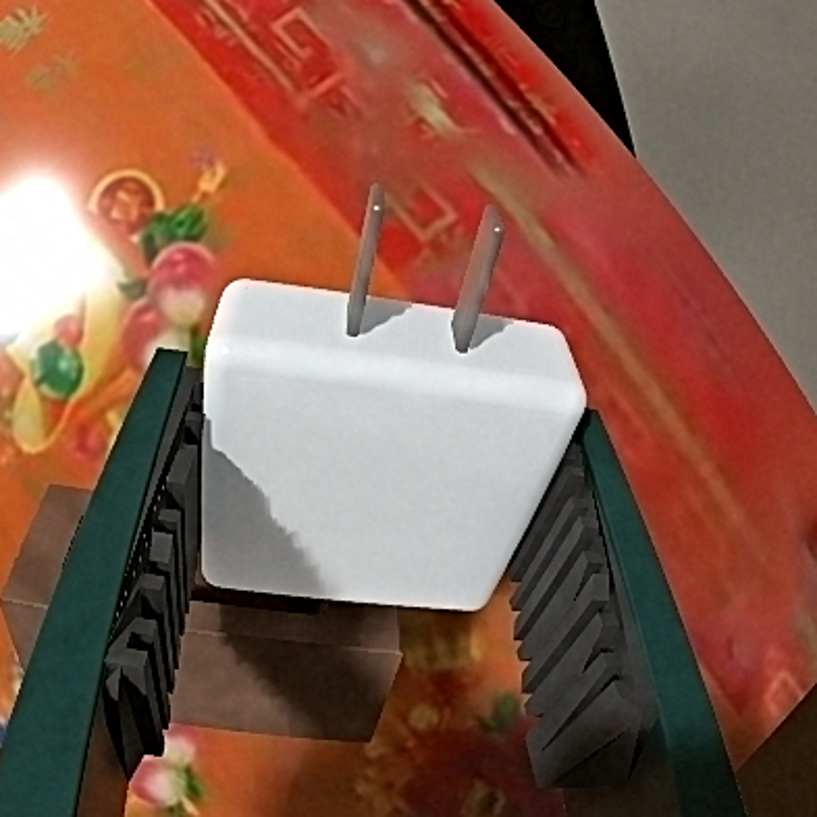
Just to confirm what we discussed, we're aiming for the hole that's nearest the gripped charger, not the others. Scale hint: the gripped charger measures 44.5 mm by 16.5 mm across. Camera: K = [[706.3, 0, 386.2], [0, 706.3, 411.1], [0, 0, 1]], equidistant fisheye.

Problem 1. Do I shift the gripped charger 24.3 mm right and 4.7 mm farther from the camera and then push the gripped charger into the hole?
No. That move goes the wrong way. Tilt the gripped charger's tail end 5 deg farther from the camera, pivoting on its leading end. Shift the gripped charger 24.3 mm left and 4.7 mm farther from the camera. Then guide it straight in.
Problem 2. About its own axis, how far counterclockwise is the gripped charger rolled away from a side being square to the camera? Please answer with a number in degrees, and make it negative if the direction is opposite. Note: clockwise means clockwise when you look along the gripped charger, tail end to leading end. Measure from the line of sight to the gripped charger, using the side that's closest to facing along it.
11
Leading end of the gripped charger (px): (346, 566)
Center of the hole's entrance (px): (198, 560)
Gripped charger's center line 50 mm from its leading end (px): (414, 297)
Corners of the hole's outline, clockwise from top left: (85, 506), (331, 540), (328, 616), (57, 578)
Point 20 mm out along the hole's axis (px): (199, 473)
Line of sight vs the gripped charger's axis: 38 deg
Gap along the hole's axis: 8.2 mm
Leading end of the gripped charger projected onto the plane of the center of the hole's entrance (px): (339, 598)
